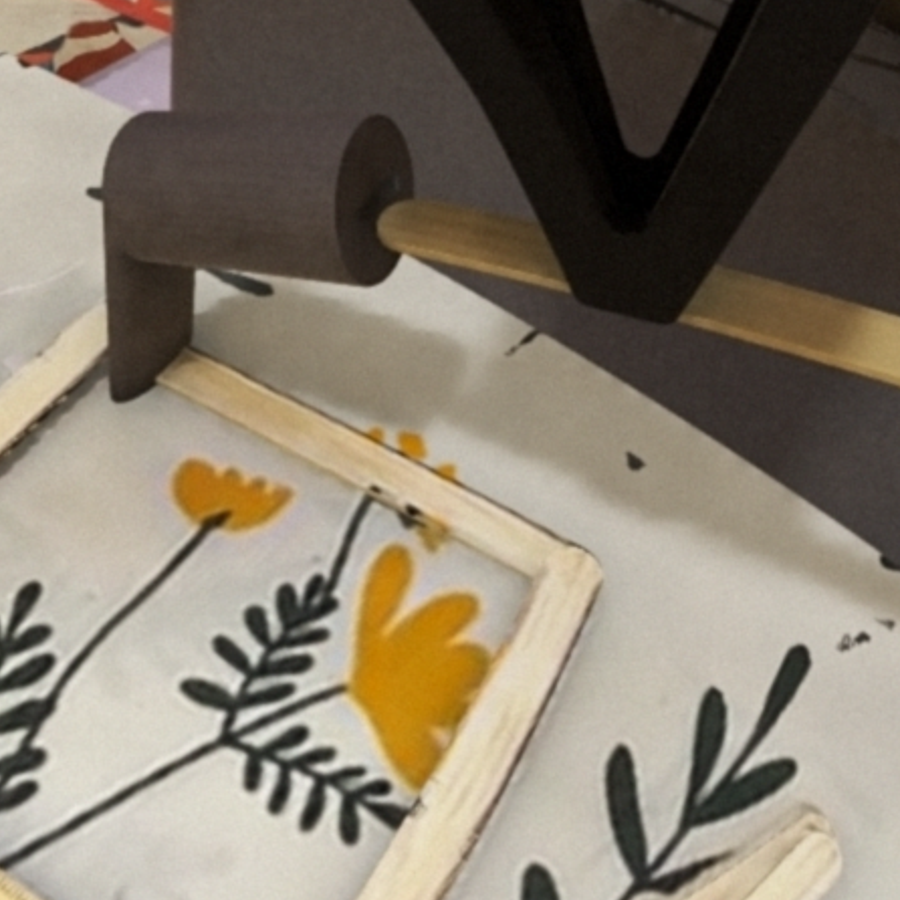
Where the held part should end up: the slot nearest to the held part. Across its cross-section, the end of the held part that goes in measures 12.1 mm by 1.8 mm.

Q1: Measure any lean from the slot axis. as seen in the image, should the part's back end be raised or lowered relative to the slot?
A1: it should be raised.
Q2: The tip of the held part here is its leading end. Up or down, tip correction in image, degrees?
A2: Down 6°
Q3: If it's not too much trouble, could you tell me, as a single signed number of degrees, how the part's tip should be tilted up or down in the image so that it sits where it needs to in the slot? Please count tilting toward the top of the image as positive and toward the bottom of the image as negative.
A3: -6°
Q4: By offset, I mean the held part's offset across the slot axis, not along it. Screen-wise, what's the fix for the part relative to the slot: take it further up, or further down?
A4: Take it further up on the screen.
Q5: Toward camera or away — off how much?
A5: 1.3 mm toward the camera.
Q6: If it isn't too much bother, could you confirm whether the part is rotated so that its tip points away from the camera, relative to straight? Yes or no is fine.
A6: No
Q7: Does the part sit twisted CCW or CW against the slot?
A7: It sits twisted 7° CCW.
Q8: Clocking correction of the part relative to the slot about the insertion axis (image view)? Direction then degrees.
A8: CW 7 deg
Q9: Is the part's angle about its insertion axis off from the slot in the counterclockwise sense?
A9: Yes.
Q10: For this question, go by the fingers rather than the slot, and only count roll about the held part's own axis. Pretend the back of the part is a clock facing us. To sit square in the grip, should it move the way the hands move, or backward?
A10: It should move the way the hands move, 6°.
